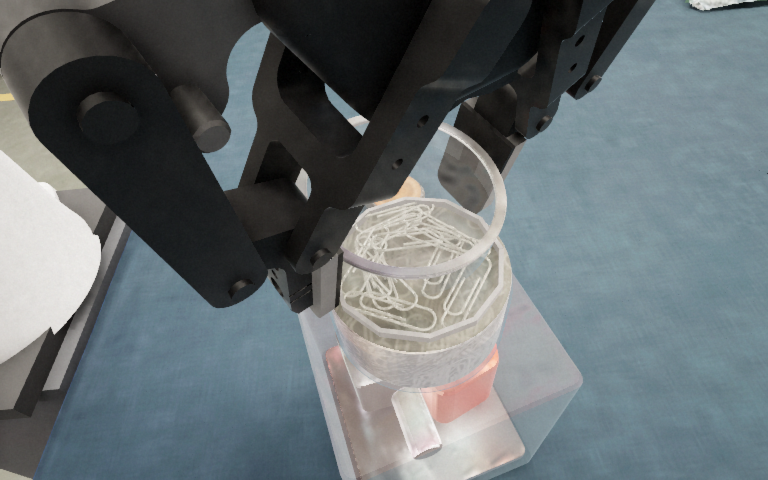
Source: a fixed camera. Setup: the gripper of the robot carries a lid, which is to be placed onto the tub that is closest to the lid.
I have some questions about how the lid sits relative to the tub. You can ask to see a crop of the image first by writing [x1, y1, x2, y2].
[300, 20, 680, 400]
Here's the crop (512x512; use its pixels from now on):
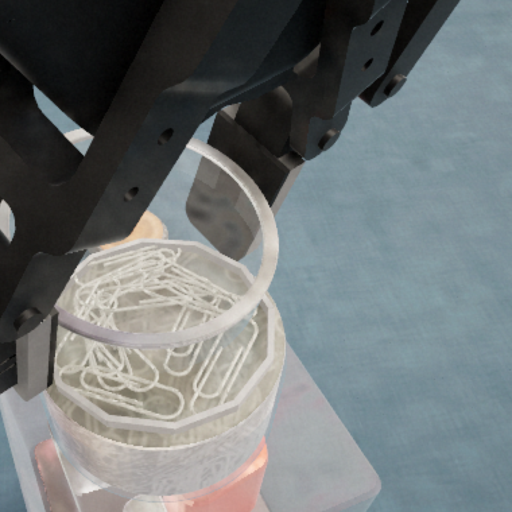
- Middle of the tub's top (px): x=156, y=321
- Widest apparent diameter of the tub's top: 236 px
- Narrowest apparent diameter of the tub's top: 189 px
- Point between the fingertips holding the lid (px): x=124, y=289
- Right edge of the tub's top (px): x=276, y=314
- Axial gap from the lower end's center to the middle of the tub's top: 10 mm
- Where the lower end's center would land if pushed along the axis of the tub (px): x=134, y=282

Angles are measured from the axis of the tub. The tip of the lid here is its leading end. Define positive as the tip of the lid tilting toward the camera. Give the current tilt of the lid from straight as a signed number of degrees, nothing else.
-6.5

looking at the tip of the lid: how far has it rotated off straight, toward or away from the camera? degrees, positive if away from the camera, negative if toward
+6.5°

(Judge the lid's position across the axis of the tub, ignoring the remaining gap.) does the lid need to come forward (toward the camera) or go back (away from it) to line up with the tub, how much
forward, 12 mm
